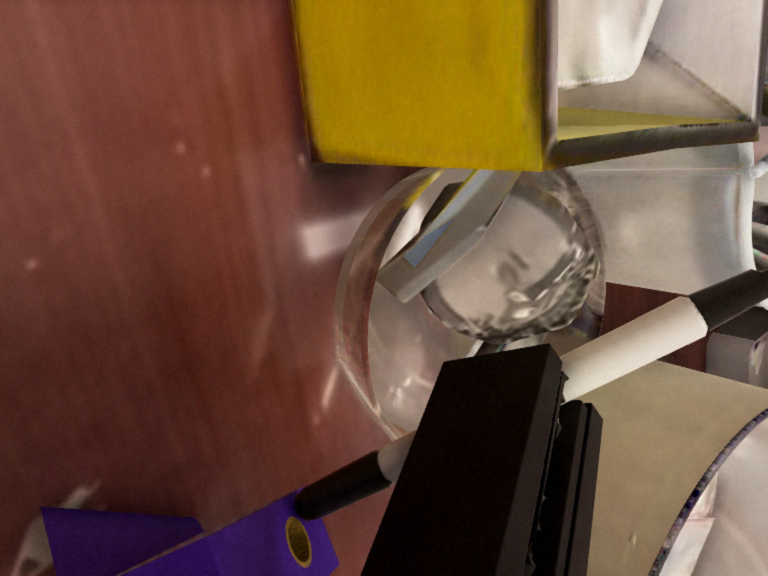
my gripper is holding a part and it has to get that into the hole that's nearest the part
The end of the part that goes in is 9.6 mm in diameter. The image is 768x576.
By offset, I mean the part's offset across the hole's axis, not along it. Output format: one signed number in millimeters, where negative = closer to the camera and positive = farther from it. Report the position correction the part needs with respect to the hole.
-4.6
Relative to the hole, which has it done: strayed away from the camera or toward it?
away
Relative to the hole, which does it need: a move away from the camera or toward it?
toward
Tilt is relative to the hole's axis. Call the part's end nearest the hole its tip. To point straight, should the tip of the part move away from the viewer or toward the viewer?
toward
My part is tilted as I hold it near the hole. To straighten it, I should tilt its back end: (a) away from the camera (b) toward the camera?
a
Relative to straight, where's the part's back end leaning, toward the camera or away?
It's leaning toward the camera.
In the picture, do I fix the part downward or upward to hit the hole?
Fix it downward in the picture.
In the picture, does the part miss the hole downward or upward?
It misses upward in the picture.
